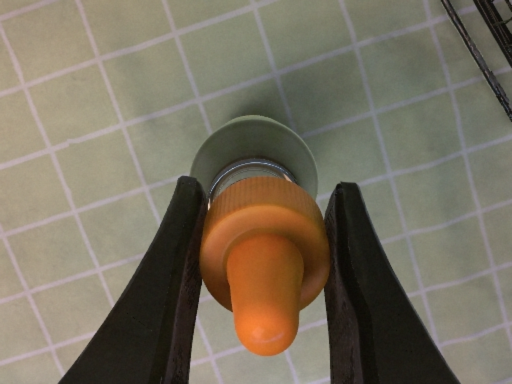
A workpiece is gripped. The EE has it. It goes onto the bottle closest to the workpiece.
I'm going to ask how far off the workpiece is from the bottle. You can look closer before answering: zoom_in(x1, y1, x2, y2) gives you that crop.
zoom_in(90, 134, 340, 384)
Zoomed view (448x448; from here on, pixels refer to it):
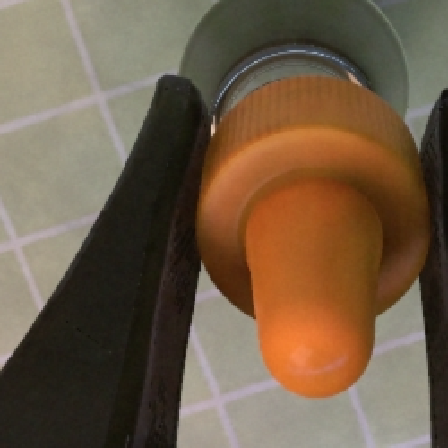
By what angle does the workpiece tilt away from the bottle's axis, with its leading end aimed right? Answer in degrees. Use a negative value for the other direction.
1
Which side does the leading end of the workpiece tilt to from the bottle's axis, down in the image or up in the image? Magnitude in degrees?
10° up
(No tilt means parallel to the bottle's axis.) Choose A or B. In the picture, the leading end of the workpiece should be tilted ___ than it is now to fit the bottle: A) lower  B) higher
A
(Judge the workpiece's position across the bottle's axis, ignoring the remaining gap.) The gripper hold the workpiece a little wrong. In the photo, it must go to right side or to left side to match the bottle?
Left side
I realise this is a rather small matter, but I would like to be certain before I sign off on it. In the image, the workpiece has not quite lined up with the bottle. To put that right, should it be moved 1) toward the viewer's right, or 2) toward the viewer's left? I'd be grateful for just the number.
2
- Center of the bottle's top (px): [295, 136]
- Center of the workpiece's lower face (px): [312, 176]
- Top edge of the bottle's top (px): [295, 63]
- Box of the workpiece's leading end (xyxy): [204, 73, 420, 270]
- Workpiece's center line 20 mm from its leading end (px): [313, 244]
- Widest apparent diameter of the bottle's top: 146 px
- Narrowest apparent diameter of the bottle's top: 141 px
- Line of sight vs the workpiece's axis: 25°
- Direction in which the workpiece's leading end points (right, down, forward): [0.00, -0.34, 0.94]
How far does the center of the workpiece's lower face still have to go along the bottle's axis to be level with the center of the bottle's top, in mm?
Can't tell exactly when looking along the axis: probably 24 to 40 mm. A side view would help.
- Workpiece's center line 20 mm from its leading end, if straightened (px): [316, 218]
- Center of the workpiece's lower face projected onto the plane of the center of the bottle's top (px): [307, 135]
